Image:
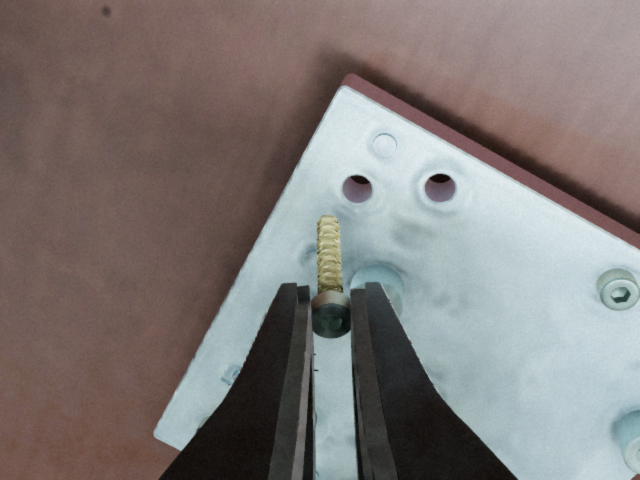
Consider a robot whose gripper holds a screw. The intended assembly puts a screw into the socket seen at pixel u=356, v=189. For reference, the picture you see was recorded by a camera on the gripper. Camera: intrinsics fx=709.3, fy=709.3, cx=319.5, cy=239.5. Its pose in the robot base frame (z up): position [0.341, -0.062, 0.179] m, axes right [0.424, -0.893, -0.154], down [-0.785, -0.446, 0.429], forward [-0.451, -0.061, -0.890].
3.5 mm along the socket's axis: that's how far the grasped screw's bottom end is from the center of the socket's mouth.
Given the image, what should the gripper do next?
Swing the screw's tail end 11° left and 5° toward the camera, pivoting on its leading end. Shift the screw 0.004 m right and 0.008 m toward the camera. Then guide it straight in.
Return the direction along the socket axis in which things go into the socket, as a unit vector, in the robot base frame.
[0.00, 0.00, -1.00]
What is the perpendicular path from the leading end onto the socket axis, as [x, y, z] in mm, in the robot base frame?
[8.1, -2.6, 0.0]
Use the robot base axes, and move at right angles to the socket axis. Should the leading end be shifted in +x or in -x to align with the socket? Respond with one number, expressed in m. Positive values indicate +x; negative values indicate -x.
+0.008
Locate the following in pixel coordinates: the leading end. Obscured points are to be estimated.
(327,221)
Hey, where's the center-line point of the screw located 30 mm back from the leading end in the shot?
(331,307)
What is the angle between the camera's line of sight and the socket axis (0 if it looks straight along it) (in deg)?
22°
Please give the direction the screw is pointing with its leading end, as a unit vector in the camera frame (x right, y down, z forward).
[-0.01, -0.55, 0.84]
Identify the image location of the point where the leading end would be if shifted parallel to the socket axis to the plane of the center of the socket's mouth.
(330,214)
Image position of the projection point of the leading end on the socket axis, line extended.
(355,196)
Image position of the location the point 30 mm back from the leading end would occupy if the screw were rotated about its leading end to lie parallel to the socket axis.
(304,288)
